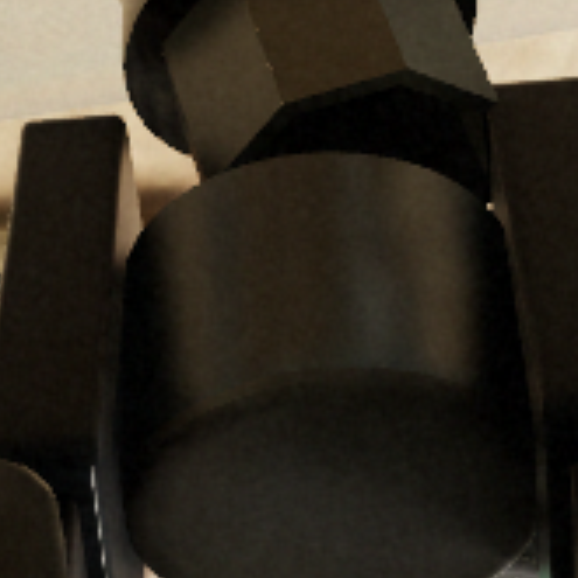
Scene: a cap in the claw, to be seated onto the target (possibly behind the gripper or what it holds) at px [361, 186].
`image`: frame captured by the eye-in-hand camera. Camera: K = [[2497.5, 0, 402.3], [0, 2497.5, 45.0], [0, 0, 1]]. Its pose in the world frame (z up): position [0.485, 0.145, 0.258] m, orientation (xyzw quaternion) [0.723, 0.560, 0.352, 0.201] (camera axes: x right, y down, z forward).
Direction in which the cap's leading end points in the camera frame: [-0.07, -0.70, 0.71]
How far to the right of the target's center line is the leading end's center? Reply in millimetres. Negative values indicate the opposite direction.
-4.9
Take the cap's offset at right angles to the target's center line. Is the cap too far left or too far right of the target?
left
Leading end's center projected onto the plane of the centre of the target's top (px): [297, 217]
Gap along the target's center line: 6.4 mm
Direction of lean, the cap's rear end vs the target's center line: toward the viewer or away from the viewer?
Toward
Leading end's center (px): [321, 287]
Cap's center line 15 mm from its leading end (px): [332, 471]
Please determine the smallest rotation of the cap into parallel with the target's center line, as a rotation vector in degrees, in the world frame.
[-12, 2, 0]
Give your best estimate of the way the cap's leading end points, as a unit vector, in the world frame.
[0.04, 0.21, -0.98]
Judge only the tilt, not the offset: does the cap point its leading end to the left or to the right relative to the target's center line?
Right
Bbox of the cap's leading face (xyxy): [120, 151, 517, 408]
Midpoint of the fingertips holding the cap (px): [322, 214]
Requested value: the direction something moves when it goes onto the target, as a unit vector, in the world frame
[0.00, 0.00, -1.00]
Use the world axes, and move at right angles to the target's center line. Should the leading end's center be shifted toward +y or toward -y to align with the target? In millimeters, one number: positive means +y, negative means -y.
4.8
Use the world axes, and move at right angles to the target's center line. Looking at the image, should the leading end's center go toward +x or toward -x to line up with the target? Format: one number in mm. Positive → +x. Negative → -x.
-1.1
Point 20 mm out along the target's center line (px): [447, 415]
